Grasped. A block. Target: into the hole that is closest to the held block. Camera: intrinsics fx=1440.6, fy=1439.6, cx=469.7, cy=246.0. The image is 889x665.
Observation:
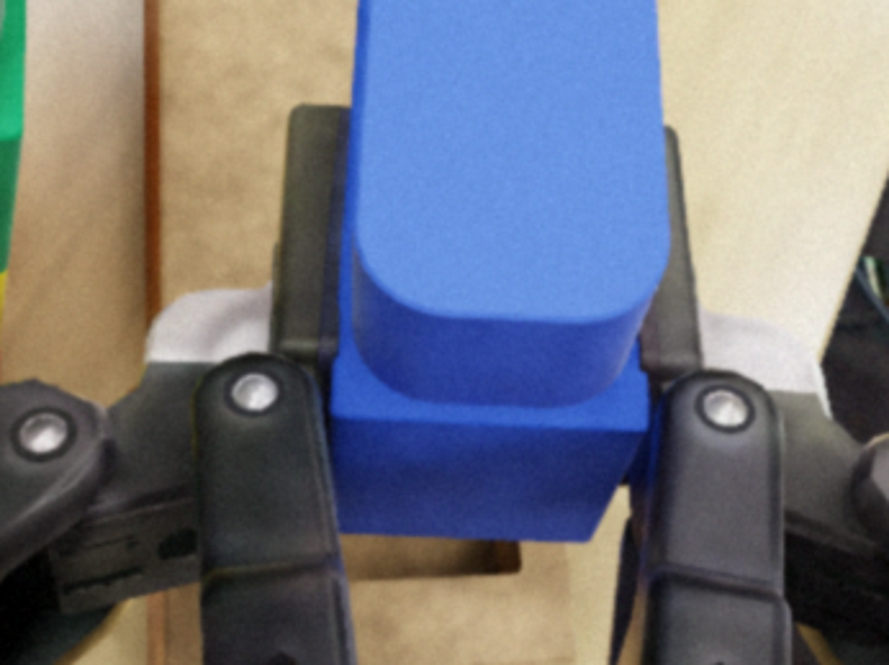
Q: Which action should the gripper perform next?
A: Swing the block's rear end 14.1° right and 10.2° down in the image, pivoting on its leading end. Twist it 7.3° counterclockwise, as seen from its rear end. Then push it straight in.
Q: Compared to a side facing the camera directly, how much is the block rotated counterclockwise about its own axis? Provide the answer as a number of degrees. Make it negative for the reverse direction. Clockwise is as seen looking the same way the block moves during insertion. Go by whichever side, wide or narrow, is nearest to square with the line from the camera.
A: 7.6
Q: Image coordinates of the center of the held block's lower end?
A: [468, 302]
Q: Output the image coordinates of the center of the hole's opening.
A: [401, 355]
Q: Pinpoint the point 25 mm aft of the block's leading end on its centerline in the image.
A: [484, 207]
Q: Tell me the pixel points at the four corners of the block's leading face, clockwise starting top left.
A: [360, 94], [582, 107], [592, 544], [332, 533]
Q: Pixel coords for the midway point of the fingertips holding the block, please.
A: [481, 181]
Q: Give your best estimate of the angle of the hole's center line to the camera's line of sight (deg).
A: 20.8
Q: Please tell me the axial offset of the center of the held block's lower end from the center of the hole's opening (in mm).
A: 29.8
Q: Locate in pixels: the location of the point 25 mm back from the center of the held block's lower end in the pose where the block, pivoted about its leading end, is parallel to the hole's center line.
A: [537, 246]
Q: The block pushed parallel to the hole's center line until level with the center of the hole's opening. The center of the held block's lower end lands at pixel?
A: [404, 353]
